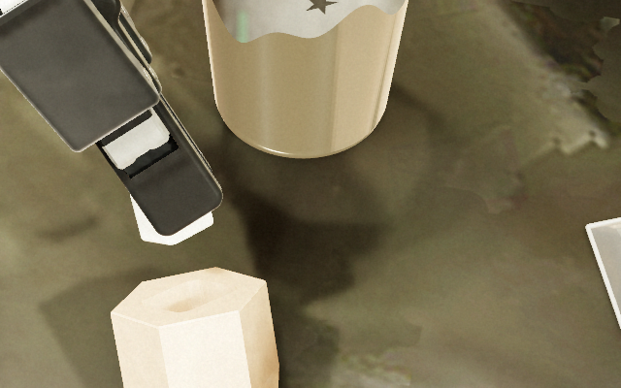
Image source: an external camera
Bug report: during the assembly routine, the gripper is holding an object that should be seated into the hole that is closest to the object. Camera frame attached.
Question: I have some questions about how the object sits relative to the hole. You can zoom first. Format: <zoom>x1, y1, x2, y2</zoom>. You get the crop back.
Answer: <zoom>110, 170, 280, 340</zoom>
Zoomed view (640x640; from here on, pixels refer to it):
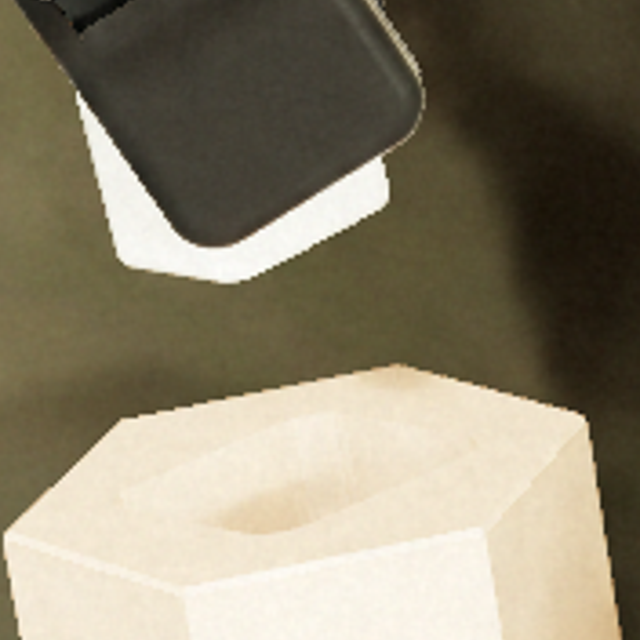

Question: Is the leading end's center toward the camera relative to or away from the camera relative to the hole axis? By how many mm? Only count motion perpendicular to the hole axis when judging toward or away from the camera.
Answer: Toward, 0.1 mm

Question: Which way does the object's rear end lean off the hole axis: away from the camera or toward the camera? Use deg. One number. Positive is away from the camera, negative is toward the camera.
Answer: -4

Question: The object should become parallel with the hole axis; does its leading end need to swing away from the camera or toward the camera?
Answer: Toward

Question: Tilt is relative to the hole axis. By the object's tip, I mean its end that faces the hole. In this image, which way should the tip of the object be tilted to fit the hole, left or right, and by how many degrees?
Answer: Left, 4 degrees

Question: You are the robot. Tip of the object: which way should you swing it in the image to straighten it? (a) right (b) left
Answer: b

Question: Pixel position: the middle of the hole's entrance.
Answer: [295, 472]

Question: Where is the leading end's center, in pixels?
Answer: [256, 234]

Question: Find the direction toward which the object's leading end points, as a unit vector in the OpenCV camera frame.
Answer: [0.20, 0.91, 0.37]

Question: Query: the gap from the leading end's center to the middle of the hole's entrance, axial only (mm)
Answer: 20.0 mm

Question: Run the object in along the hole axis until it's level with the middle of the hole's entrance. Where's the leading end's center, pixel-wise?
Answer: [296, 472]
